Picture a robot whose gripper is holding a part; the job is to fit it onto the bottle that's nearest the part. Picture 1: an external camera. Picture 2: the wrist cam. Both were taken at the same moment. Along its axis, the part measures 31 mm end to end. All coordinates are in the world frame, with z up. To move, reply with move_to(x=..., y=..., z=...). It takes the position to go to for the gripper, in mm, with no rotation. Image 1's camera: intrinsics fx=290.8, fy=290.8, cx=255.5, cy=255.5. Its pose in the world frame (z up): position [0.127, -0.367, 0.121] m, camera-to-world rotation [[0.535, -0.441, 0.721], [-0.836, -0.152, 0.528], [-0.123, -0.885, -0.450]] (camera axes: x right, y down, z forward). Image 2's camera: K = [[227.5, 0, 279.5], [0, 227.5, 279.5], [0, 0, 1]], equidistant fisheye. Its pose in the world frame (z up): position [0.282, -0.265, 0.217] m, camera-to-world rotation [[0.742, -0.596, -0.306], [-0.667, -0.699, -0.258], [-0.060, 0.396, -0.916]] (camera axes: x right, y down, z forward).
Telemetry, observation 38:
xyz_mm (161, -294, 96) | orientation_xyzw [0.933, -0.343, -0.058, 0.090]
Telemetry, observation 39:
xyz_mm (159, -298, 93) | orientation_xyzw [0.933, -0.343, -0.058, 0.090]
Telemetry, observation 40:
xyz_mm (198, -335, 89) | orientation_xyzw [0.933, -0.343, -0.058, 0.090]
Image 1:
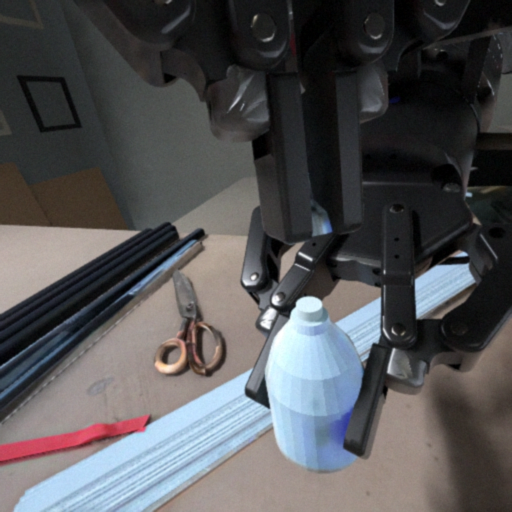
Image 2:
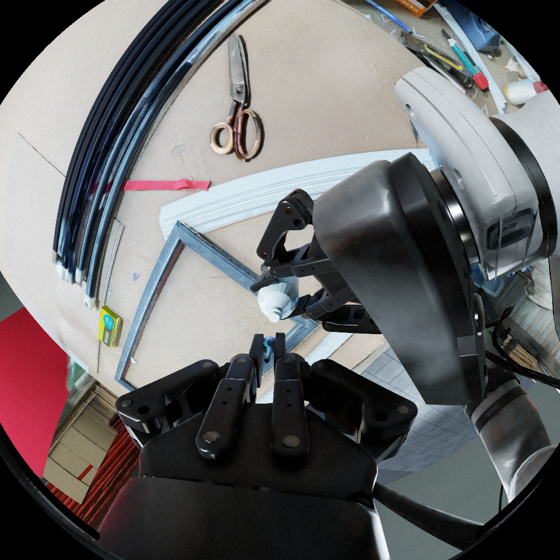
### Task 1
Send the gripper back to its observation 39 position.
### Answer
move_to(x=159, y=-298, z=93)
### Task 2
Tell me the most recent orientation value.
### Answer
[0.933, -0.343, -0.058, 0.090]
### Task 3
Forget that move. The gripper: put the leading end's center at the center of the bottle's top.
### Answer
move_to(x=202, y=-331, z=61)
